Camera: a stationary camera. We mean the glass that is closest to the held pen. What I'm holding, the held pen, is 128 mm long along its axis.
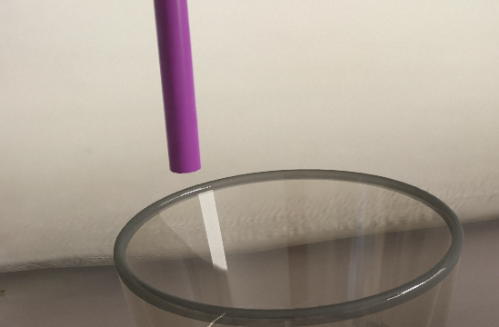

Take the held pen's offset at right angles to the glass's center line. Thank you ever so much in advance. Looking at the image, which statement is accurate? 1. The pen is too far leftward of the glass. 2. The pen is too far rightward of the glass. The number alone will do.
1
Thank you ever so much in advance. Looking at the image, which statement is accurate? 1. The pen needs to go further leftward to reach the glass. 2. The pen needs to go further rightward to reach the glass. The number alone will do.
2
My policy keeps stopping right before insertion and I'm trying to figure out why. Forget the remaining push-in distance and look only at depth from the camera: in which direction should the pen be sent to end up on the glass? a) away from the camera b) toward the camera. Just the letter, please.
b
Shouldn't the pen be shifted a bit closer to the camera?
Yes
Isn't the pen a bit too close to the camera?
No
